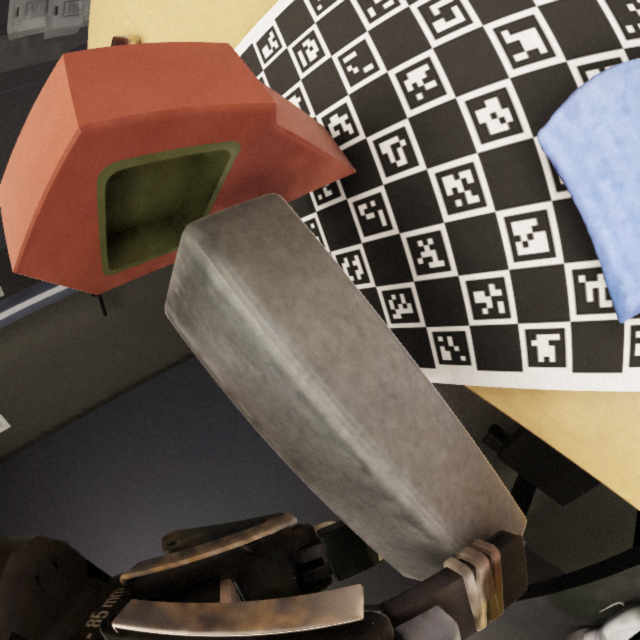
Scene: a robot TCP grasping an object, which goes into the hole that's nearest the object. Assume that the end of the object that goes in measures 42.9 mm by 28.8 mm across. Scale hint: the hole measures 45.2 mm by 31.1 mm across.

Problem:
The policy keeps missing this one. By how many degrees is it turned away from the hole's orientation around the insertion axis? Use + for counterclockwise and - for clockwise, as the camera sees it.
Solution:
-1.6°
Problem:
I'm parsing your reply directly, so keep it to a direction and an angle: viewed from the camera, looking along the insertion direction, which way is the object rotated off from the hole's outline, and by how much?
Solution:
clockwise 1.6°
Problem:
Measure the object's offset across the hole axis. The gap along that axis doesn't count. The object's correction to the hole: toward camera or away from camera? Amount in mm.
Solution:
Toward camera, 4.1 mm.
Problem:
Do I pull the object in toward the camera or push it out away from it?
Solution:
Pull it in toward the camera, 4.1 mm.
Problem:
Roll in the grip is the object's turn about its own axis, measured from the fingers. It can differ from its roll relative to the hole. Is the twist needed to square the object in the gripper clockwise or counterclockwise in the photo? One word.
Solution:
counterclockwise
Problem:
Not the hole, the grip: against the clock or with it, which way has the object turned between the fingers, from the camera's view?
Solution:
with
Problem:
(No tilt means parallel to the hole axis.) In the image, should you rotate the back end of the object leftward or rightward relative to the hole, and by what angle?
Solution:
Leftward, 8.0°
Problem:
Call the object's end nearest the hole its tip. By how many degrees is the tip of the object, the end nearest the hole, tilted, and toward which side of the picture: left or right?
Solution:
8.0° to the left
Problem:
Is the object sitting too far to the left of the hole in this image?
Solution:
No
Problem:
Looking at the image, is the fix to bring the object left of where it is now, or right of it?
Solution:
The fix is to bring it left.
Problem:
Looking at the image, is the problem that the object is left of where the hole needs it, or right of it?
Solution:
It's right of it.
